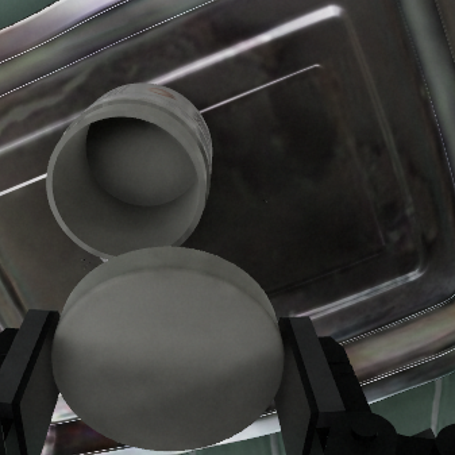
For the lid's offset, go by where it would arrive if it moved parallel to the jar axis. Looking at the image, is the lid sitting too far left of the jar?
No
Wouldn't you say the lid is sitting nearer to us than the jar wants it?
No
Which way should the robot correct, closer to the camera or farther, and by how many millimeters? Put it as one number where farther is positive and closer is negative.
-22.1 mm
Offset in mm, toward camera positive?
-22.1 mm
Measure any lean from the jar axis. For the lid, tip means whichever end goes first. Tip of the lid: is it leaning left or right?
Left.
